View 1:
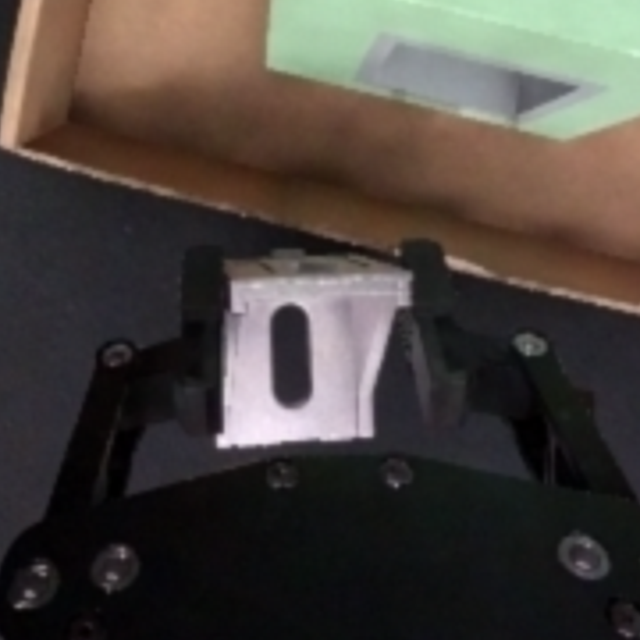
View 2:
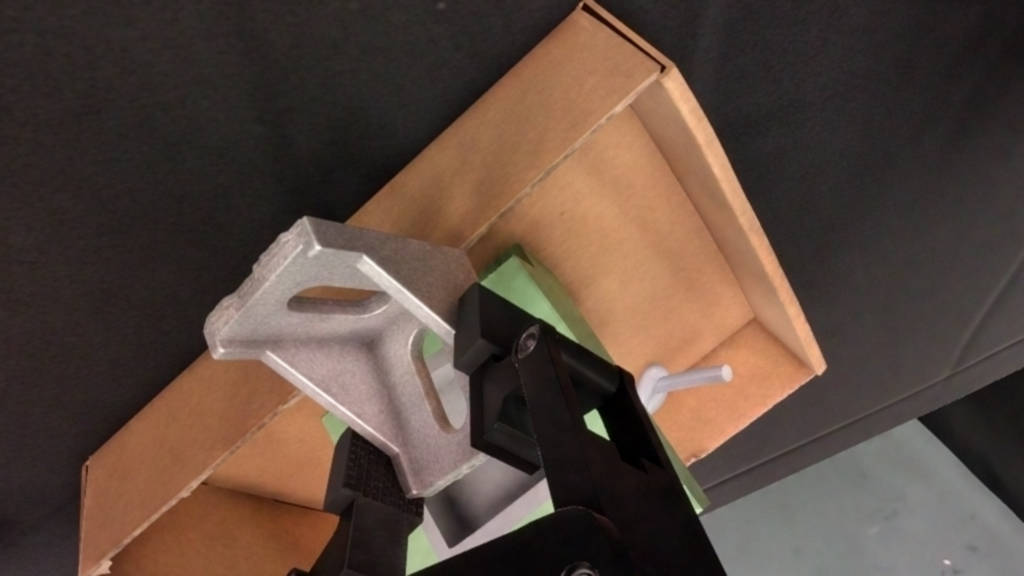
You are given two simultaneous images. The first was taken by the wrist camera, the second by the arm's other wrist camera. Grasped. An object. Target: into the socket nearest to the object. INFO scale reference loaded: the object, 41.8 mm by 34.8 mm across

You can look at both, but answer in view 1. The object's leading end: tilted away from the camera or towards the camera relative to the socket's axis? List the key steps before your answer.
If it were straight, the object would be seen about 90° from end-on
It's seen about 95° from end-on
Its rear end leans 95 - 90 = 5° away from the camera, so its leading end points towards the camera
=> towards

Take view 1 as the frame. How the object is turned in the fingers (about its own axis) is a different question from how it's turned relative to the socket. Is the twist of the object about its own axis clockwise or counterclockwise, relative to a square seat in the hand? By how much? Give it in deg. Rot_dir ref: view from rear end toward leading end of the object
clockwise, 9 degrees

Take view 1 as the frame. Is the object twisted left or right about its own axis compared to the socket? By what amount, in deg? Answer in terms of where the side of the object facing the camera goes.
right, 8 degrees

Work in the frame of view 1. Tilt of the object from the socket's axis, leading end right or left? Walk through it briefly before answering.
Leading end at (300, 254)
30 mm back along its center line: (306, 404)
If it were straight, that would be at (266, 401)
The difference has a component of 38.6 px right
At about 4.95 px/mm, that's 38.6 / 4.95 = 7.8 mm
Its rear end leans asin(7.8 / 30) = 15° that way, so its leading end points left
=> left
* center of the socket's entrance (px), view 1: (462, 84)
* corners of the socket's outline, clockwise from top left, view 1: (397, 42), (582, 87), (515, 118), (367, 82)
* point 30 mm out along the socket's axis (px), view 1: (434, 221)
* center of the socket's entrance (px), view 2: (459, 443)
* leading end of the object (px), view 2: (452, 366)
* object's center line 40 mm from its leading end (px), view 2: (284, 370)
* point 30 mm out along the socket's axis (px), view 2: (401, 444)
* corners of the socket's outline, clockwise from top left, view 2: (377, 418), (468, 342), (553, 472), (450, 551)
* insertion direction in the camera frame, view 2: [0.38, 0.21, 0.90]
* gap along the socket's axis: 43.3 mm
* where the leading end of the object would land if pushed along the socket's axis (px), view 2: (526, 382)
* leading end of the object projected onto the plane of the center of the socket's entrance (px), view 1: (346, 58)
